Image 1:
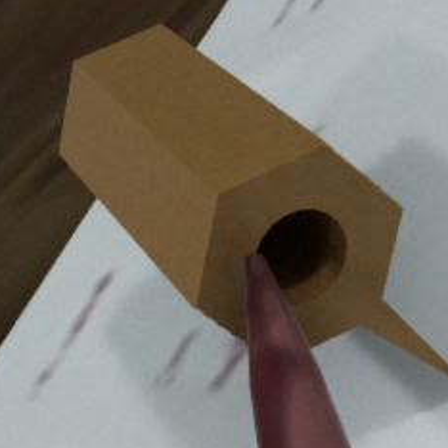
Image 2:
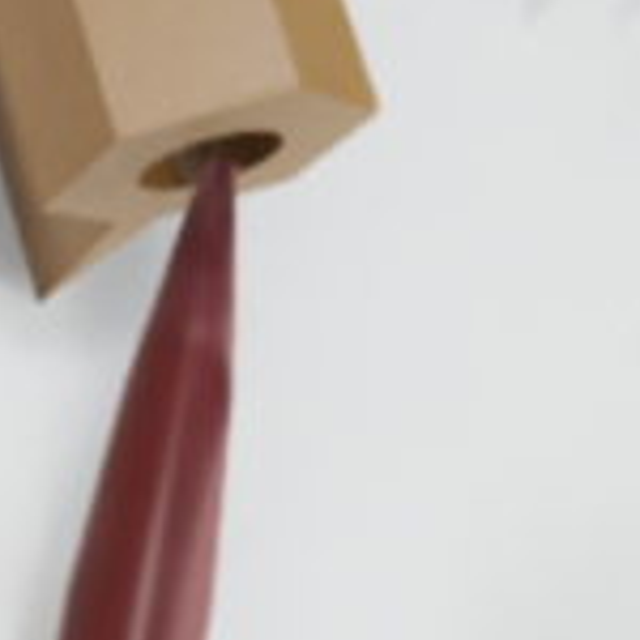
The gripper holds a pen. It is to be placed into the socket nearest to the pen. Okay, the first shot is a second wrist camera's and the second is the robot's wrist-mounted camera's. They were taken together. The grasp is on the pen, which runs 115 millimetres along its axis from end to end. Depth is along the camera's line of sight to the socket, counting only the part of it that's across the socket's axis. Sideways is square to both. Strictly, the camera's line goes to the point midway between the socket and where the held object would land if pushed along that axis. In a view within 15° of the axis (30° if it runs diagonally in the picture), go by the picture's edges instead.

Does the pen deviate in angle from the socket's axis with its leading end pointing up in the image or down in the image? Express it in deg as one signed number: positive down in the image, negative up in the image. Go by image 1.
-23.4
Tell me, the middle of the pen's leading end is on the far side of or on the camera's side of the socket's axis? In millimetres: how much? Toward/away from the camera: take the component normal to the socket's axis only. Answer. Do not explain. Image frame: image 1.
camera's side, 5 mm
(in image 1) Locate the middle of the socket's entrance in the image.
x=301, y=257
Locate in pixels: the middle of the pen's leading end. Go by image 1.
x=252, y=255
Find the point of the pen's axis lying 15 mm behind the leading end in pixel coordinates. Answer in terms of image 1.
x=283, y=373
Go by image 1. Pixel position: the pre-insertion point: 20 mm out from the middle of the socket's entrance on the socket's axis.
x=387, y=335
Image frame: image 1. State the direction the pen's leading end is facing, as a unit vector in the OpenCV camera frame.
[-0.18, -0.73, 0.66]
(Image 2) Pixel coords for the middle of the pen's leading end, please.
x=222, y=154
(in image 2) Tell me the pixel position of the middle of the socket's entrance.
x=210, y=161
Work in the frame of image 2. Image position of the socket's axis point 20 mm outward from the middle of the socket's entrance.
x=296, y=438
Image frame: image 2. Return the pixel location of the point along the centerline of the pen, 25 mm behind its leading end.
x=153, y=525
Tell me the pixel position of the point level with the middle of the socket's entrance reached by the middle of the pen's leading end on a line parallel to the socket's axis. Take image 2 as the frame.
x=215, y=132
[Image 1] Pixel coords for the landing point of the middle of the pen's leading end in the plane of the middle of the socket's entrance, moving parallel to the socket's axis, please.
x=247, y=250
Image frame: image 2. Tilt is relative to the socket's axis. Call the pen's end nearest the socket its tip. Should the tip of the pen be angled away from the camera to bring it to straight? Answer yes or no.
no
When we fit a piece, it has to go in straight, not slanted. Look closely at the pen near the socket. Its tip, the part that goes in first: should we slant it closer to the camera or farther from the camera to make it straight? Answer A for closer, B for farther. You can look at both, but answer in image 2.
A
